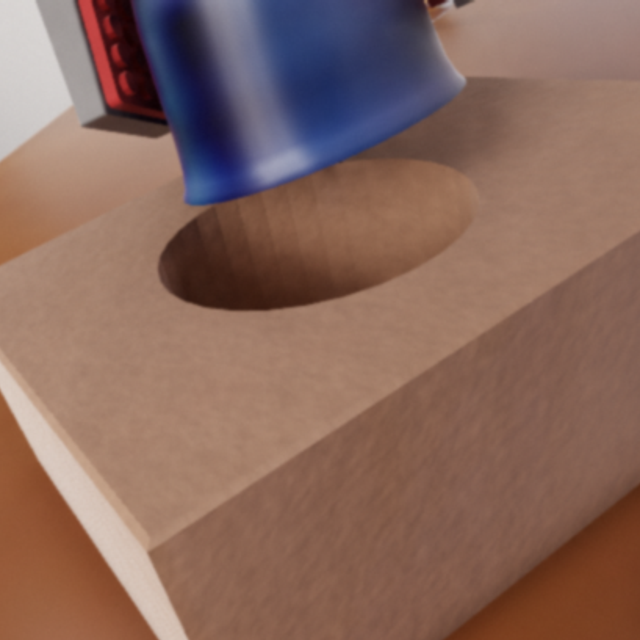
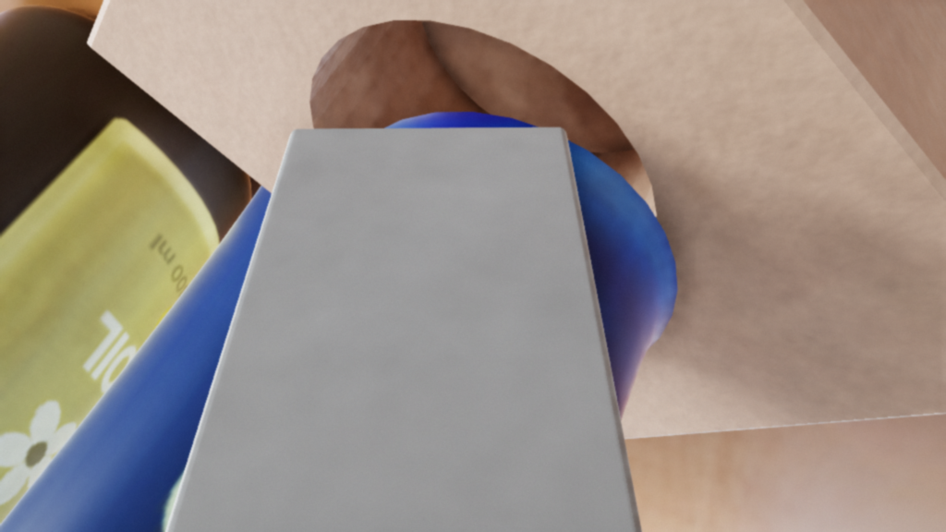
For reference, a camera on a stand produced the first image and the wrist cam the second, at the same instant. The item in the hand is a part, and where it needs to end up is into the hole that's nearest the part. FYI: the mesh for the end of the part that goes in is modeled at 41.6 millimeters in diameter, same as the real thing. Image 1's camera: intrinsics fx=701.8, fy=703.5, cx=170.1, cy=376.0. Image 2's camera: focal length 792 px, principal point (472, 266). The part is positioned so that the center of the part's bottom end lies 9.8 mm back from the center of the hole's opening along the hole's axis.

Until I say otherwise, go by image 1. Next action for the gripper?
Swing the part's tail end 8.0° to the right and 7.8° toward the viewer, pivoting on its leading end. Shift the part 3.4 mm to the left and 6.5 mm toward the viewer. Then slide it straight in.
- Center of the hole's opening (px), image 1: (307, 225)
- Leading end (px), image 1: (314, 139)
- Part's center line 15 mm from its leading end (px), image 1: (278, 35)
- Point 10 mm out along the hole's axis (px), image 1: (293, 159)
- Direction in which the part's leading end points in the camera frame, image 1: [0.41, 0.83, 0.38]
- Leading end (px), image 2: (495, 264)
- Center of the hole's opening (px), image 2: (473, 179)
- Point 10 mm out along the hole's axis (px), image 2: (438, 239)
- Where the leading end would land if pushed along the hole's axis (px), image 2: (526, 205)
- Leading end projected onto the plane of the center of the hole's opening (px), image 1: (326, 202)
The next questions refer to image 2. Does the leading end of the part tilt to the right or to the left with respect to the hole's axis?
Left
